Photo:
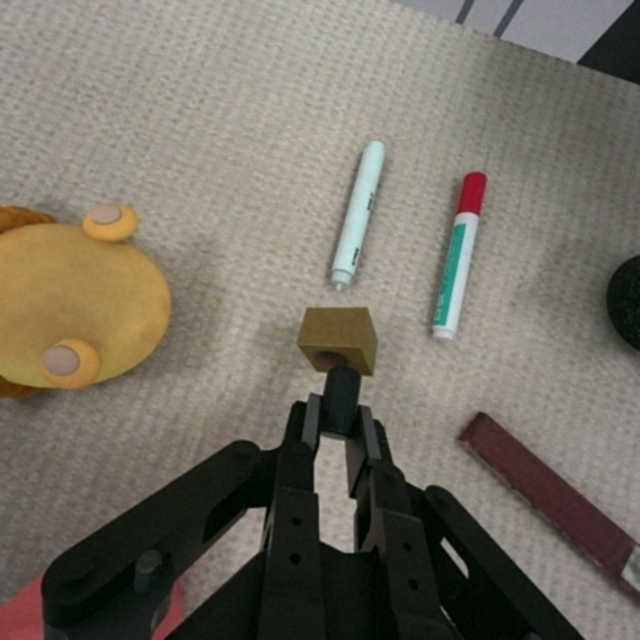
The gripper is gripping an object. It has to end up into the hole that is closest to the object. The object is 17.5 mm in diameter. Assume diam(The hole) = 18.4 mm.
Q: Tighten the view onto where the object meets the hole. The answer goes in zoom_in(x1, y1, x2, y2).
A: zoom_in(270, 330, 420, 480)
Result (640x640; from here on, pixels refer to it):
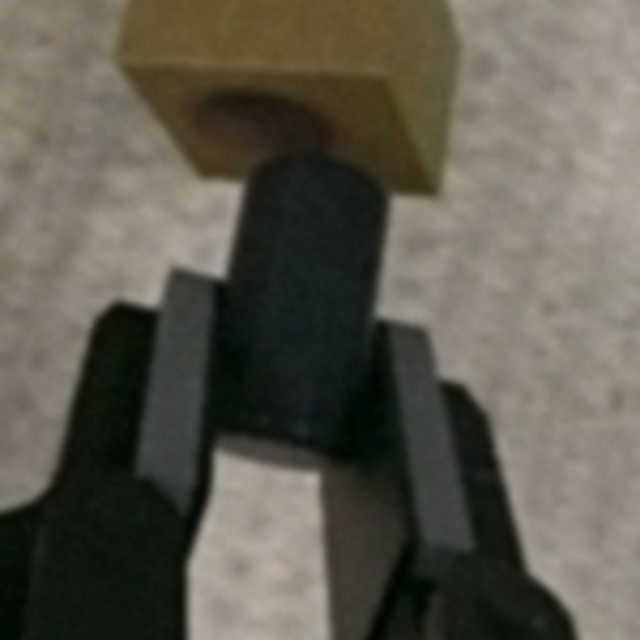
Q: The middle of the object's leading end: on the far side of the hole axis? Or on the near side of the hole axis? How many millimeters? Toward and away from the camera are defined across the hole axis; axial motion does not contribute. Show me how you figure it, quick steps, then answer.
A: Leading end at [319, 180], hole at [263, 125]
Gap along the axis ≈ 7.7 mm
Pushed straight in, it lands at [330, 121]
Its miss has a component of 17.5 px to the near side
Scale that way ≈ 3.34 px/mm
Offset = 17.5 / 3.34 = 5.2 mm
Final answer: near side, 5.2 mm
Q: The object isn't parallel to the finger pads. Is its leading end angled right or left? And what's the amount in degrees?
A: 0°
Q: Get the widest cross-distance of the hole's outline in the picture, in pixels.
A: 147 px
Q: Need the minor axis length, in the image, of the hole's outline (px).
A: 59 px
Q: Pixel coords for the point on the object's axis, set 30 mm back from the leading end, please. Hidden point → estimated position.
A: [274, 438]
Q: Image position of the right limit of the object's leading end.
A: [392, 194]
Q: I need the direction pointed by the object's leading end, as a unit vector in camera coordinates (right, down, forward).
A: [0.20, -0.85, 0.50]
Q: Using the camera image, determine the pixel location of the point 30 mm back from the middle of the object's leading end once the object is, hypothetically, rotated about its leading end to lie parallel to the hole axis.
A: [271, 437]
